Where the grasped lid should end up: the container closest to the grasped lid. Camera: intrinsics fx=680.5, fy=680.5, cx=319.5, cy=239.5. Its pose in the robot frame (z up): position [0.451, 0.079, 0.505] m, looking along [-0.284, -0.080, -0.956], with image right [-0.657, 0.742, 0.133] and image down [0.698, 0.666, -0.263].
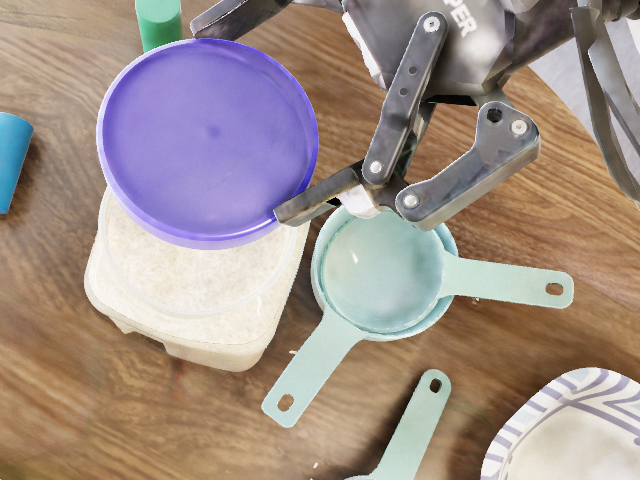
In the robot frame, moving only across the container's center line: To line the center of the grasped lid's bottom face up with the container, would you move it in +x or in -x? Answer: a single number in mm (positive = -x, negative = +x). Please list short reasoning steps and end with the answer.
Move right ≈ -6.8 mm, along [-0.75, 0.66, 0.00]
Move away from the camera ≈ -27.6 mm, along [-0.66, -0.75, 0.00]
x: -6.8 × -0.75 + -27.6 × -0.66 = 23.3 mm
Final answer: -23.3

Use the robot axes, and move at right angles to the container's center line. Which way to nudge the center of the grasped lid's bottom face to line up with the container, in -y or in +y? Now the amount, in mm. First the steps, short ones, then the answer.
Move right ≈ -6.8 mm, along [-0.75, 0.66, 0.00]
Move away from the camera ≈ -27.6 mm, along [-0.66, -0.75, 0.00]
y: -6.8 × 0.66 + -27.6 × -0.75 = 16.2 mm
Final answer: +y, 16.2 mm

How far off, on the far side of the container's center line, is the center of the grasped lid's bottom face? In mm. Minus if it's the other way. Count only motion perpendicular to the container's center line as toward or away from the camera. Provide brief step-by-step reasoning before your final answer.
Lower end at [209, 147], container at [200, 218]
Gap along the axis ≈ 15.1 mm
Pushed straight on, it lands at [210, 160]
Its miss has a component of 56.8 px away from the camera
Scale that way ≈ 2.06 px/mm
Offset = 56.8 / 2.06 = 27.6 mm
Final answer: 27.6

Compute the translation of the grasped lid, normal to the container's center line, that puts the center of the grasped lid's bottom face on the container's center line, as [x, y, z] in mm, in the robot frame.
[23.4, 16.1, 0.0]

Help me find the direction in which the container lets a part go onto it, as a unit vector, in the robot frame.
[0.00, 0.00, -1.00]

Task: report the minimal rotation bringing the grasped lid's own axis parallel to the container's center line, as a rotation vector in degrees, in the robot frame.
[0, 1, 0]
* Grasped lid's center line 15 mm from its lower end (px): [209, 133]
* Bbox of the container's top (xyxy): [100, 129, 297, 314]
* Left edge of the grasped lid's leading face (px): [99, 153]
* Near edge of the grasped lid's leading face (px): [218, 250]
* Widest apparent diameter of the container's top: 198 px
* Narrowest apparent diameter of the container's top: 184 px
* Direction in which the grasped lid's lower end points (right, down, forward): [-0.15, 0.27, 0.95]
